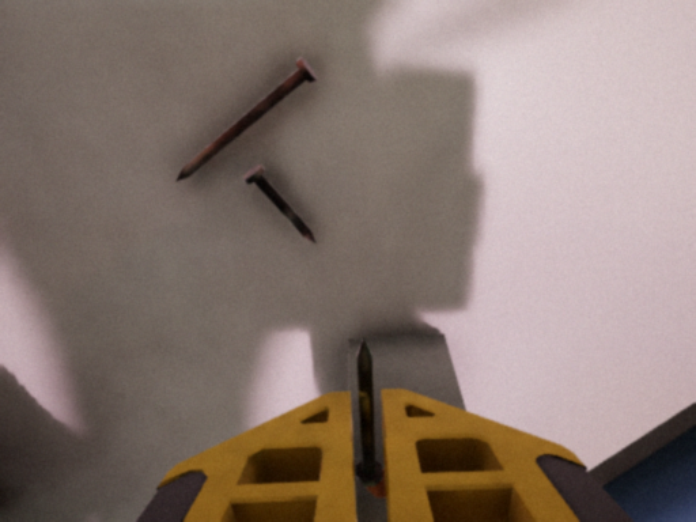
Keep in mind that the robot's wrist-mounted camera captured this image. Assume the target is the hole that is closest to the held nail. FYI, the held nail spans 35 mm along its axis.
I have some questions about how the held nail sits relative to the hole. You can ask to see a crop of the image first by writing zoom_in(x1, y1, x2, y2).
zoom_in(320, 320, 510, 510)
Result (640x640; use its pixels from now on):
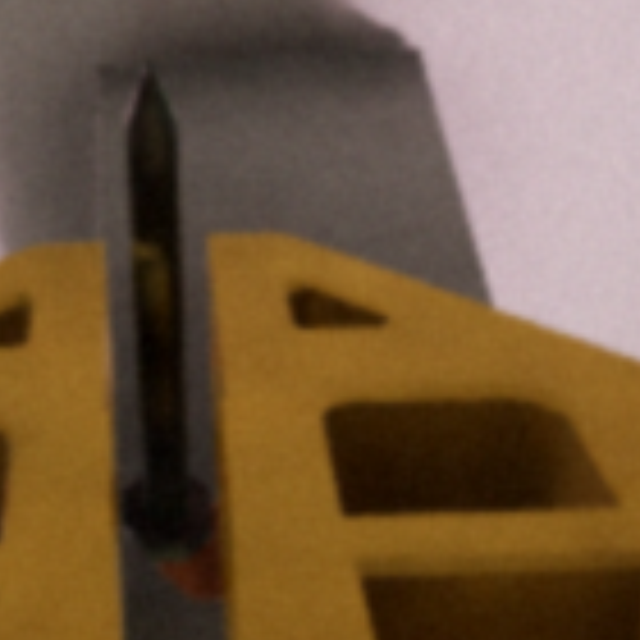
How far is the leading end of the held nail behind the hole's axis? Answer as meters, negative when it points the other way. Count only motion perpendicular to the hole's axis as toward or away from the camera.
-0.0019
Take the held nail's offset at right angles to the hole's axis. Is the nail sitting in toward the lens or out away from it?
in
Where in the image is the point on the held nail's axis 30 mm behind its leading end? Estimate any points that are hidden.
(151, 135)
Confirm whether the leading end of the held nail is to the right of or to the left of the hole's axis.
left
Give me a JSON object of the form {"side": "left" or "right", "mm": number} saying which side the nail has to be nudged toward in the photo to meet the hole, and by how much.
{"side": "right", "mm": 2.7}
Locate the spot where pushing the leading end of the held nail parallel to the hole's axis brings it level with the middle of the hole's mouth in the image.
(171, 578)
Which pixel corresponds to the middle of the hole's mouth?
(211, 550)
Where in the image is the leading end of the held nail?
(167, 522)
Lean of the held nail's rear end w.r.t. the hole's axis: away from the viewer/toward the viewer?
away
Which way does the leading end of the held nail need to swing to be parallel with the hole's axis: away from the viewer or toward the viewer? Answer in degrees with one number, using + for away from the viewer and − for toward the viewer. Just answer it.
4.0
